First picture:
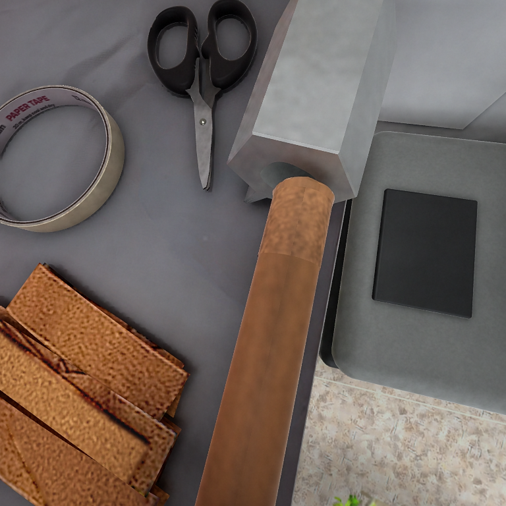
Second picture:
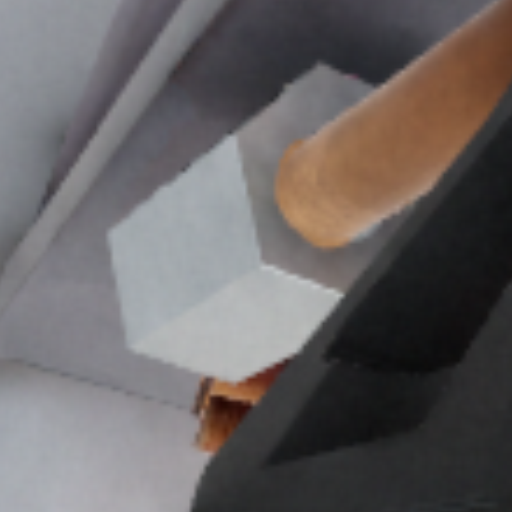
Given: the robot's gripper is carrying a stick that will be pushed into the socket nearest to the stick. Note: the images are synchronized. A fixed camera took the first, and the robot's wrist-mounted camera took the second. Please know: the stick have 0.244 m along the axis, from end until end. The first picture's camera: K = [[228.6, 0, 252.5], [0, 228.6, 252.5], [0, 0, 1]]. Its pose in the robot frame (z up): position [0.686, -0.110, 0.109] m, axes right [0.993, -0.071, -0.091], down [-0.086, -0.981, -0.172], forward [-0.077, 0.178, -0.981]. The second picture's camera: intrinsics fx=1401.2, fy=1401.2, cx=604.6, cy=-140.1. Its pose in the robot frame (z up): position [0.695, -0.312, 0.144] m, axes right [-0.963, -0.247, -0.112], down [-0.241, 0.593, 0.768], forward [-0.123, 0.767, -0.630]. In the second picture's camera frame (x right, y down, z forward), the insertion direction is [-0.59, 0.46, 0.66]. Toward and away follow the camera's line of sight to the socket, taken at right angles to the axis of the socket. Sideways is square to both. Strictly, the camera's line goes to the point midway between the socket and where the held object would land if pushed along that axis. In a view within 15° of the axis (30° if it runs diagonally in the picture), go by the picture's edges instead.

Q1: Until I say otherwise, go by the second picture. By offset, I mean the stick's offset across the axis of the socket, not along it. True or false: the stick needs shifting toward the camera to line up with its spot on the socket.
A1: False
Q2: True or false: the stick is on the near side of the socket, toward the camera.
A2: True
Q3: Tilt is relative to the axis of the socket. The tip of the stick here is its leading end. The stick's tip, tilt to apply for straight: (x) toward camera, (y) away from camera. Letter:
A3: x
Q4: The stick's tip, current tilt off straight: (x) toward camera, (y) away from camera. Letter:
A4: y
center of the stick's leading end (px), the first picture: (303, 192)
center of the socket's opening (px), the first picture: (288, 180)
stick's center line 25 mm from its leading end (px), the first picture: (286, 270)
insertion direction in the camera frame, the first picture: [0.31, -0.94, 0.14]
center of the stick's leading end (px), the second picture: (325, 191)
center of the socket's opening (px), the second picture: (348, 181)
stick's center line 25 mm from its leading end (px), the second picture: (383, 153)
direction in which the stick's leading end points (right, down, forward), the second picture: [-0.52, 0.42, 0.74]
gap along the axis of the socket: 6.0 mm
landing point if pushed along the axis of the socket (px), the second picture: (310, 202)
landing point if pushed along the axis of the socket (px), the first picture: (308, 175)
